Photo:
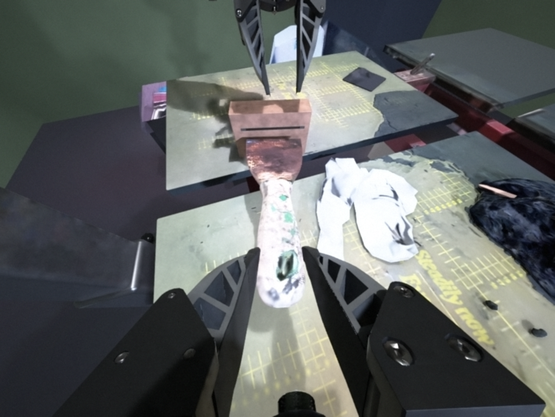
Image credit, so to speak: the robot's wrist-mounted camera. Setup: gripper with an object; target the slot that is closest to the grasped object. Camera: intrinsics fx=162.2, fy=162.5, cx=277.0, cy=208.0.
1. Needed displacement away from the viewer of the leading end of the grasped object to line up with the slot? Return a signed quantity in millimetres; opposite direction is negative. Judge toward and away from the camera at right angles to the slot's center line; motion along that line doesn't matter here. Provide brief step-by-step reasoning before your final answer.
Leading end at x=273, y=139, slot at x=272, y=128
Gap along the axis ≈ 20.9 mm
Pushed straight in, it lands at x=273, y=130
Its miss has a component of 2.0 px away from the viewer
Scale that way ≈ 0.6 px/mm
Offset = 2.0 / 0.6 = 3.3 mm
So: -3.3
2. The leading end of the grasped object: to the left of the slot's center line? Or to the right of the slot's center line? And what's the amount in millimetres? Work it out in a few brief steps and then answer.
Leading end at x=273, y=139, slot at x=272, y=128
Gap along the axis ≈ 20.9 mm
Pushed straight in, it lands at x=273, y=130
Its miss has a component of 0.0 px to the right
Scale that way ≈ 0.65 px/mm
Offset = 0.0 / 0.65 = 0.0 mm
So: 0.0 mm
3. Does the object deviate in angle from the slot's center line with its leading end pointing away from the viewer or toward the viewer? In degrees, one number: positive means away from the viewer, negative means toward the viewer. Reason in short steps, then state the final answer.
If it were straight, the object would be seen about 37° from end-on
It's seen about 25° from end-on
Its rear end leans 37 - 25 = 12° toward the viewer, so its leading end points away from the viewer
So: 12
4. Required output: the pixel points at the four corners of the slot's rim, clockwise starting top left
x=245, y=128, x=299, y=126, x=299, y=128, x=245, y=130
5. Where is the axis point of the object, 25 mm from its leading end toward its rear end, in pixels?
x=274, y=147
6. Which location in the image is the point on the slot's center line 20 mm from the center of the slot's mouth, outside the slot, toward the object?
x=273, y=136
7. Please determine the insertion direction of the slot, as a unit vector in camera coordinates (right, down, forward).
[-0.06, -0.86, 0.50]
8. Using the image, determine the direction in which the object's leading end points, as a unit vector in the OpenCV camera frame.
[-0.04, -0.74, 0.67]
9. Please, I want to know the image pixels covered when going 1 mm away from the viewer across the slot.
0.6
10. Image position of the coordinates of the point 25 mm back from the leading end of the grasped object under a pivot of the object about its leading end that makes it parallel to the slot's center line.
x=274, y=150
